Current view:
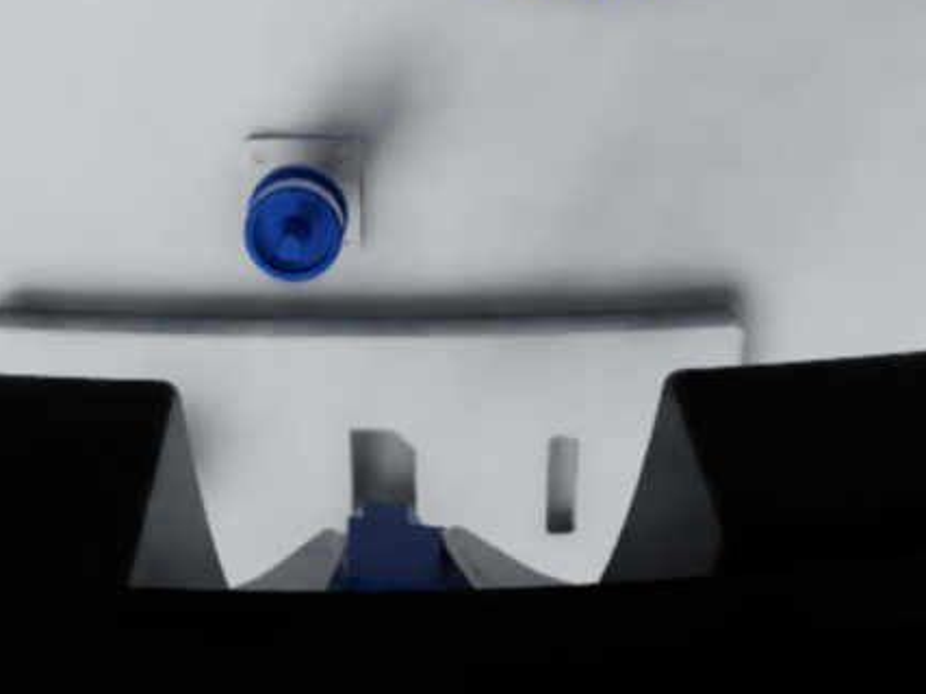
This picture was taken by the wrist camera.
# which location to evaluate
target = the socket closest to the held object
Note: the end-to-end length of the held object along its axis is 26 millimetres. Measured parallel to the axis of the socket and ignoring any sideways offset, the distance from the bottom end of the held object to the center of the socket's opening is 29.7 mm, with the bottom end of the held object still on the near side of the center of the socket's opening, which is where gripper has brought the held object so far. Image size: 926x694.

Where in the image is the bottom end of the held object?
[384, 557]
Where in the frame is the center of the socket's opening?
[384, 485]
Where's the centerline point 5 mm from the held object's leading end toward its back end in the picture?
[384, 574]
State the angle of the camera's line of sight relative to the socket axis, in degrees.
24°
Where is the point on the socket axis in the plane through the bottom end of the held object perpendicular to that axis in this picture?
[385, 573]
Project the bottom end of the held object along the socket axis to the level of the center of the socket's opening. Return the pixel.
[382, 470]
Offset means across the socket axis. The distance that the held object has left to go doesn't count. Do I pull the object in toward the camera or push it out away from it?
Push it out away from the camera, 2 mm.
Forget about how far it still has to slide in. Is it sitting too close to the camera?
Yes
